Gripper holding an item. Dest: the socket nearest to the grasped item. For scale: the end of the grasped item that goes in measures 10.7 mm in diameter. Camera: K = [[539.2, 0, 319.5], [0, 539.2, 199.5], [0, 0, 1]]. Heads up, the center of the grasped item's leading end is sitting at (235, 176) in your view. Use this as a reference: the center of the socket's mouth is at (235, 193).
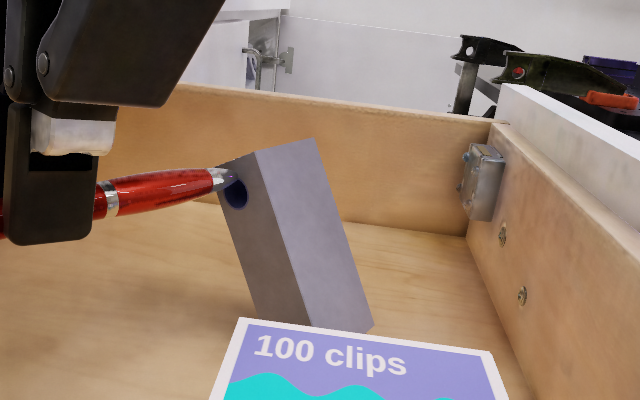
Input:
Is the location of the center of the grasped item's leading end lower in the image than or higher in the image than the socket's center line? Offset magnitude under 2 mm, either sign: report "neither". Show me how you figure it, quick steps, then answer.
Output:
Leading end at (235, 176), socket at (235, 193)
Gap along the axis ≈ 0.5 mm
Pushed straight in, it lands at (236, 175)
Its miss has a component of 16.6 px up in the image
Scale that way ≈ 2.54 px/mm
Offset = 16.6 / 2.54 = 6.5 mm
So: Higher
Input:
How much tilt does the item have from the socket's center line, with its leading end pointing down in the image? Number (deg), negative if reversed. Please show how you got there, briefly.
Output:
Leading end at (235, 176)
50 mm back along its center line: (118, 197)
If it were straight, that would be at (127, 206)
The difference has a component of 11.0 px up in the image
At about 3.15 px/mm, that's 11.0 / 3.15 = 3.5 mm
Its tail end leans asin(3.5 / 50) = 4° that way, so its leading end points down in the image
So: 4
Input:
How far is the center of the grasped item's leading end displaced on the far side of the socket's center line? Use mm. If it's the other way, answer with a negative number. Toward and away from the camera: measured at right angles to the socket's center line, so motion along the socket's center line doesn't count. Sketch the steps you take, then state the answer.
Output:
Leading end at (235, 176), socket at (235, 193)
Gap along the axis ≈ 0.5 mm
Pushed straight in, it lands at (236, 175)
Its miss has a component of 5.9 px toward the camera
Scale that way ≈ 1.81 px/mm
Offset = 5.9 / 1.81 = 3.3 mm
So: -3.3
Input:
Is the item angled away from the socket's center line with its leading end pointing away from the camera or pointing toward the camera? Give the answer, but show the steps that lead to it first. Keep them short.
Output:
If it were straight, the item would be seen about 45° from end-on
It's seen about 49° from end-on
Its tail end leans 49 - 45 = 4° away from the camera, so its leading end points toward the camera
So: Toward
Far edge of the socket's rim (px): (225, 196)
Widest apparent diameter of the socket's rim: 31 px
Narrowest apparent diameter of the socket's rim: 22 px
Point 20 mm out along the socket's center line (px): (198, 205)
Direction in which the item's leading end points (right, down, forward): [0.63, -0.17, 0.76]
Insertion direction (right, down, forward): [0.56, -0.23, 0.80]
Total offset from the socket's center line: 7.3 mm
